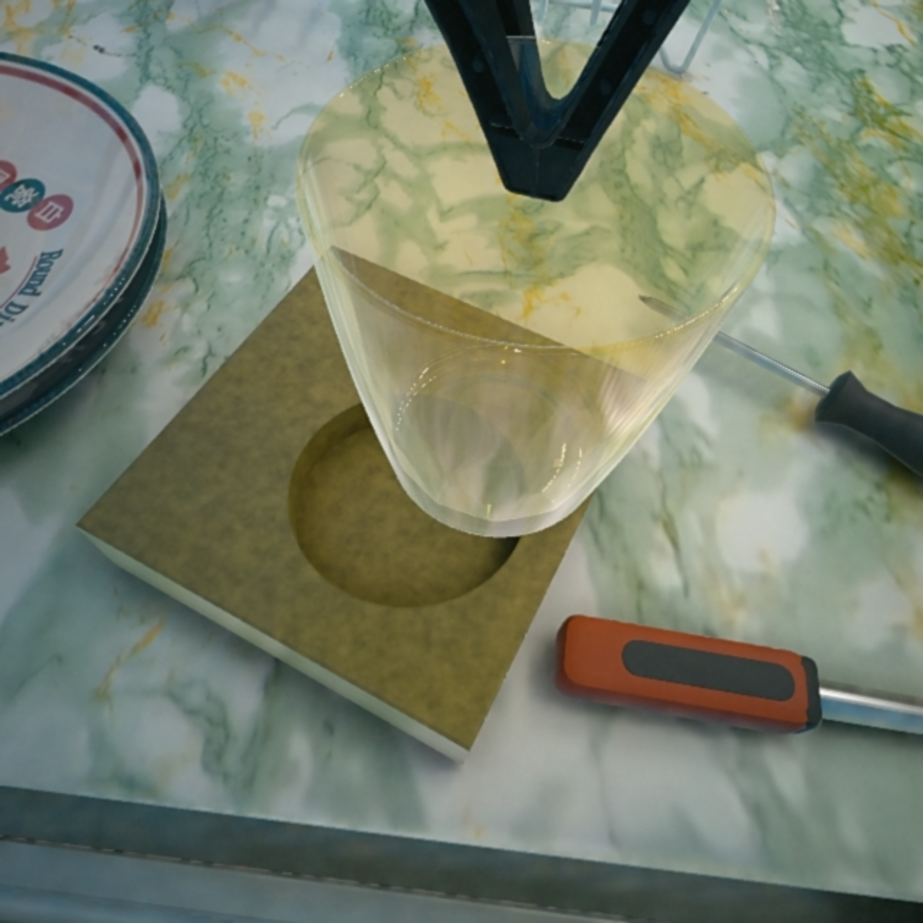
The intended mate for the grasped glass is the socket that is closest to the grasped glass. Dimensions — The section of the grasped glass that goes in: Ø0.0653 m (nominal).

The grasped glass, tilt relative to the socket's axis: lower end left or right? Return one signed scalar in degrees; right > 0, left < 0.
1.0
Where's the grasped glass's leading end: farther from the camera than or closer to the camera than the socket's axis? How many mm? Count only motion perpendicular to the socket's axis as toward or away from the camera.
Farther, 18 mm
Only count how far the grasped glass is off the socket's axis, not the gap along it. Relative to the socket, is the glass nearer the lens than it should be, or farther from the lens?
Farther
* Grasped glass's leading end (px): (495, 443)
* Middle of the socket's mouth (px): (409, 491)
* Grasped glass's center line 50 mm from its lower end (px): (512, 326)
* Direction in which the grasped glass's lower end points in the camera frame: [-0.04, 0.50, 0.86]
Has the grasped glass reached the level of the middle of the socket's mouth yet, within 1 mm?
Yes
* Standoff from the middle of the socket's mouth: 1 mm
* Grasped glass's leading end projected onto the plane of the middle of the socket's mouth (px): (494, 444)
